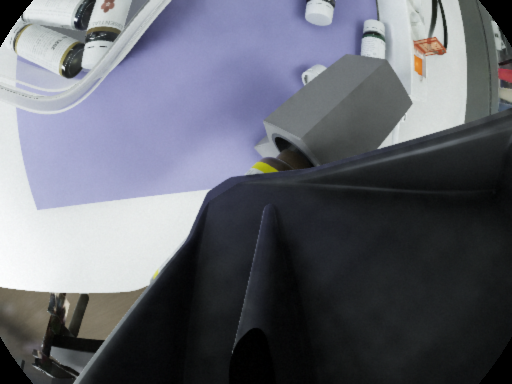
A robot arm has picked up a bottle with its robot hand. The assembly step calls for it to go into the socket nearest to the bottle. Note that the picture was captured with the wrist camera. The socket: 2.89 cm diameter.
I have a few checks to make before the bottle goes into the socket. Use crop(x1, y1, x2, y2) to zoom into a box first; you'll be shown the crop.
crop(240, 110, 350, 220)
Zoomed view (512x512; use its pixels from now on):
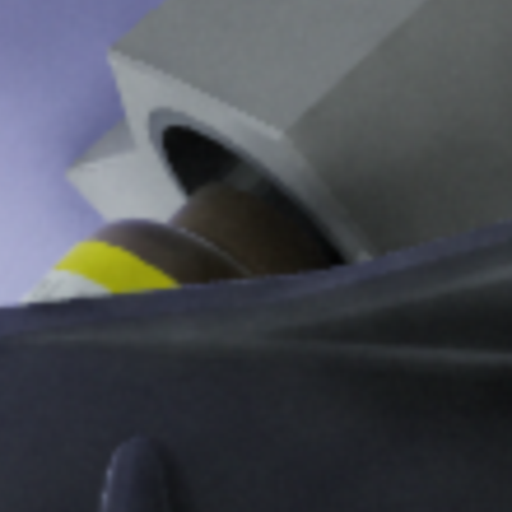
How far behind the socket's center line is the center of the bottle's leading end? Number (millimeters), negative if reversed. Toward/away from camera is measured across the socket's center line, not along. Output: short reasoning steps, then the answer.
Leading end at (268, 256), socket at (274, 248)
Gap along the axis ≈ 2.4 mm
Pushed straight in, it lands at (288, 236)
Its miss has a component of 18.3 px toward the viewer
Scale that way ≈ 2.86 px/mm
Offset = 18.3 / 2.86 = 6.4 mm
=> -6.4
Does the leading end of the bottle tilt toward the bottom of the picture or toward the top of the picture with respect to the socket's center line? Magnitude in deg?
4 deg up
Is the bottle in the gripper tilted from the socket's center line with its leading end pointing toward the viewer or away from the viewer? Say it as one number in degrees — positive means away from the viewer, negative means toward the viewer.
+10
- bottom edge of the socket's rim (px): (383, 365)
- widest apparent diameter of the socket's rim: 324 px
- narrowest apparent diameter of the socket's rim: 78 px
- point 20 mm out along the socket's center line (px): (113, 403)
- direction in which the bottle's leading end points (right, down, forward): [0.67, -0.72, 0.17]
